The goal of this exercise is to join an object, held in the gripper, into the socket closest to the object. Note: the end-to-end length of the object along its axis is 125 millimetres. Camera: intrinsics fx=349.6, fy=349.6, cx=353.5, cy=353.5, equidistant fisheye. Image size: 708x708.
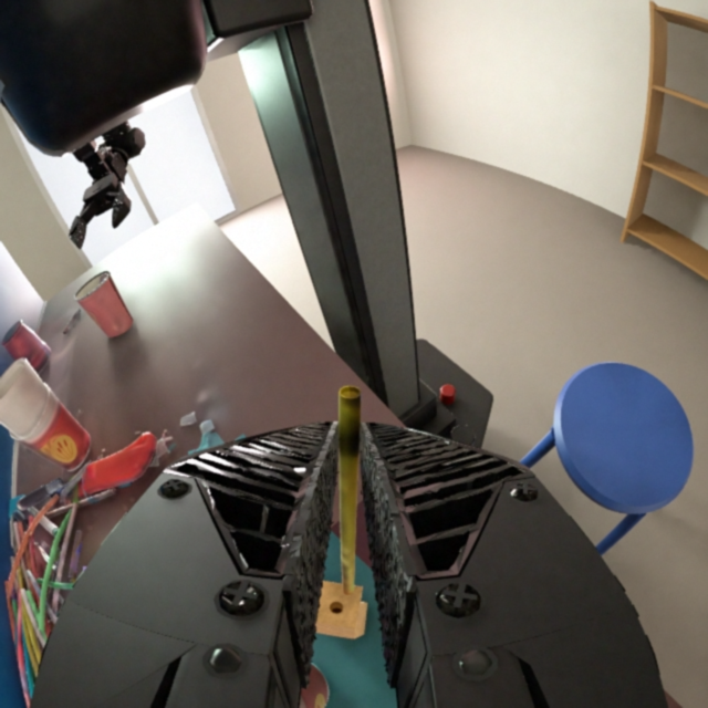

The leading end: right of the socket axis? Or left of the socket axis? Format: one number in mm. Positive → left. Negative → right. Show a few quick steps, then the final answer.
Leading end at (348, 590), socket at (336, 607)
Gap along the axis ≈ 5.7 mm
Pushed straight in, it lands at (348, 593)
Its miss has a component of 12.2 px right
Scale that way ≈ 1.93 px/mm
Offset = 12.2 / 1.93 = 6.3 mm
=> -6.3
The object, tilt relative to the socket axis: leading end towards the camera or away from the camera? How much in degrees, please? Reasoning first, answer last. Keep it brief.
If it were straight, the object would be seen about 18° from end-on
It's seen about 23° from end-on
Its tail end leans 23 - 18 = 5° away from the camera, so its leading end points towards the camera
=> towards, 5 degrees
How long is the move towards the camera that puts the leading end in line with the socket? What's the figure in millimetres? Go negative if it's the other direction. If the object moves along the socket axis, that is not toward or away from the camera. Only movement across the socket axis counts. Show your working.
Leading end at (348, 590), socket at (336, 607)
Gap along the axis ≈ 5.7 mm
Pushed straight in, it lands at (348, 593)
Its miss has a component of 14.1 px away from the camera
Scale that way ≈ 1.71 px/mm
Offset = 14.1 / 1.71 = 8.2 mm
=> 8.2
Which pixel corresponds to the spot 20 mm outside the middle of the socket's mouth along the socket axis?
(335, 597)
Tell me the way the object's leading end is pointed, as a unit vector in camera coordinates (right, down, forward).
[-0.02, 0.88, 0.47]
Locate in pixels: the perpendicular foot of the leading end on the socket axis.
(336, 604)
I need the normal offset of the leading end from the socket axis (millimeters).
10.4 mm
